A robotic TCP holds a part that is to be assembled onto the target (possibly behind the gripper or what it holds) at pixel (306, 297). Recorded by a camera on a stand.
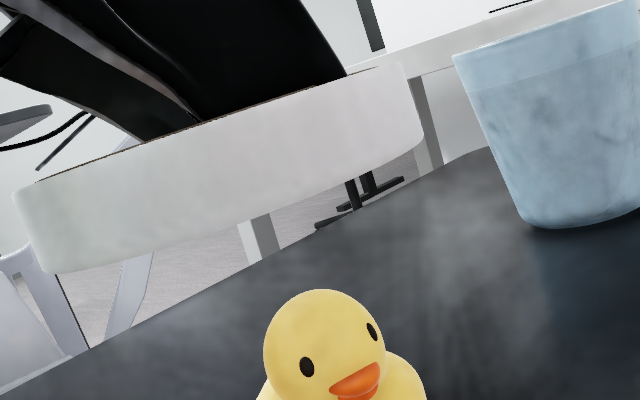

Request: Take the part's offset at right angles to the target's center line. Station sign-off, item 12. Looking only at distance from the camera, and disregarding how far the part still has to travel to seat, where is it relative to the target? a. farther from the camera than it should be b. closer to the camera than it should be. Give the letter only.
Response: a

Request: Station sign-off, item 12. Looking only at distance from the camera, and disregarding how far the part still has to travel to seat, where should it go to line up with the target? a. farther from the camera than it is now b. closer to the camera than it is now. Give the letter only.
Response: b

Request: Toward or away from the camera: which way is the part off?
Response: Away from the camera

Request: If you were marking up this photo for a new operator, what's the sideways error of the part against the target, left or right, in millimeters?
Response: Left, 7 mm

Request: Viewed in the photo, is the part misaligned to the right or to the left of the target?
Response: Left
